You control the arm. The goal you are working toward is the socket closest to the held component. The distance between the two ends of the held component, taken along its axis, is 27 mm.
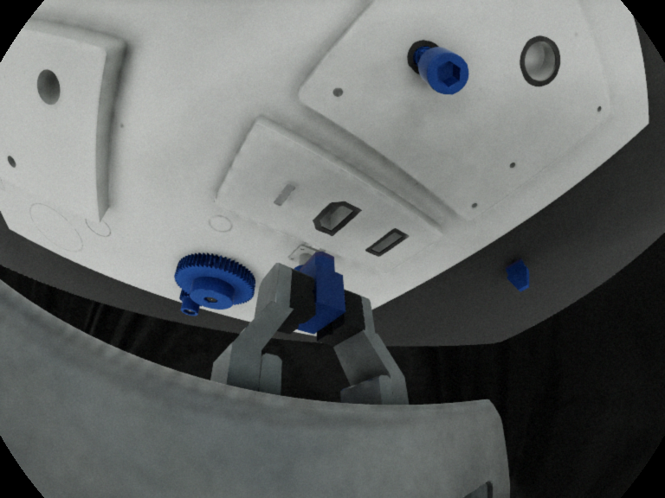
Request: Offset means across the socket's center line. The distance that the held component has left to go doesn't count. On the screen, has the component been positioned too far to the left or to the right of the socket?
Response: It has been positioned too far to the left.
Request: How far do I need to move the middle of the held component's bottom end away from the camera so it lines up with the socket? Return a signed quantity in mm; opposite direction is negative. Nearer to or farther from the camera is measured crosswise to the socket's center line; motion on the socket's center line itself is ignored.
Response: 0.9
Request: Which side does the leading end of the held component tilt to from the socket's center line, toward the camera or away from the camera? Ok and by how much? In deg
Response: away, 8°
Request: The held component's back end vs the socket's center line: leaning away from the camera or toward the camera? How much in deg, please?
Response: toward, 8°
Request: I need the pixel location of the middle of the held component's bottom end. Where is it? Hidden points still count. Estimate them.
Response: [315, 264]
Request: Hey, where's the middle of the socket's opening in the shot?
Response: [334, 218]
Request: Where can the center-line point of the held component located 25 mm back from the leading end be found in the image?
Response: [314, 315]
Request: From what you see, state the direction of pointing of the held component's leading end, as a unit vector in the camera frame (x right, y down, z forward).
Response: [-0.04, -0.71, 0.70]
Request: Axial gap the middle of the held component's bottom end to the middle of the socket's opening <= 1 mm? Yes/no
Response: no
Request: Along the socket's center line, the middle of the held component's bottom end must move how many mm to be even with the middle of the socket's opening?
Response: 27.2 mm
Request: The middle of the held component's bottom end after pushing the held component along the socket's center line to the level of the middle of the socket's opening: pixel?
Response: [315, 217]
